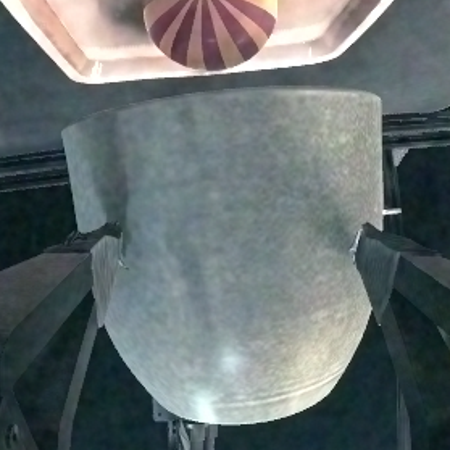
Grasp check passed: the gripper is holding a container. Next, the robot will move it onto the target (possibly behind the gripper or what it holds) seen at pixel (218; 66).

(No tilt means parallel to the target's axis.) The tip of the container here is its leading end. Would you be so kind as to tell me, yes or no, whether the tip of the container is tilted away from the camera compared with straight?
No
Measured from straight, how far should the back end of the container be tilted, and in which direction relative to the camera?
4.9°, toward the camera
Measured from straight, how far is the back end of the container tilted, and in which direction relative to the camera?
4.9°, away from the camera
